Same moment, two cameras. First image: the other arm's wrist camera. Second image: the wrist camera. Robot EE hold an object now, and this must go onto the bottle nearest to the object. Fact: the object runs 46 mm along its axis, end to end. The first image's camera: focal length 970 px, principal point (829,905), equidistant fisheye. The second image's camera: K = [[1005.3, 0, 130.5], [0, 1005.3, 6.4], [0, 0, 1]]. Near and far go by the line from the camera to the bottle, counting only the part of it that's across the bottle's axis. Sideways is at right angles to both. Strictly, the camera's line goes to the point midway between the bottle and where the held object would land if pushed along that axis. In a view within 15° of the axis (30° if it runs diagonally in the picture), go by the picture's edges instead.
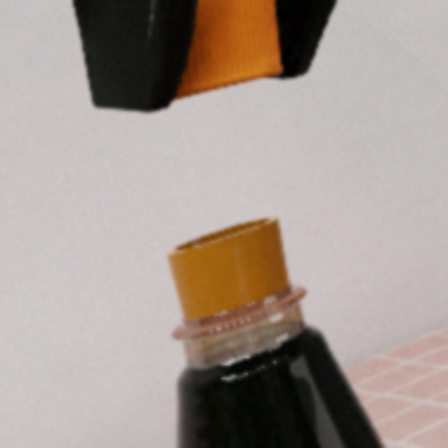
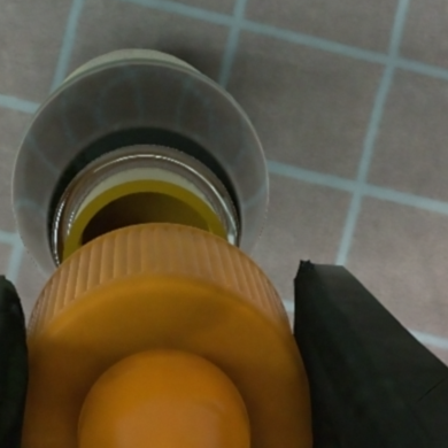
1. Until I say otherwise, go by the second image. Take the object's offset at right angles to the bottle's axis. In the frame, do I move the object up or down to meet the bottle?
up

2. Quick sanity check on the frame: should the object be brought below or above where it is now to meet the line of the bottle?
Above

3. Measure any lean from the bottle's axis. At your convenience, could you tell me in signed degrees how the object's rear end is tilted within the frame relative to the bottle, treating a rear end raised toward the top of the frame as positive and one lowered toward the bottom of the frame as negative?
-3°

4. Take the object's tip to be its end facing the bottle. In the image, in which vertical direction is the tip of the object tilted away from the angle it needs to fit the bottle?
Up
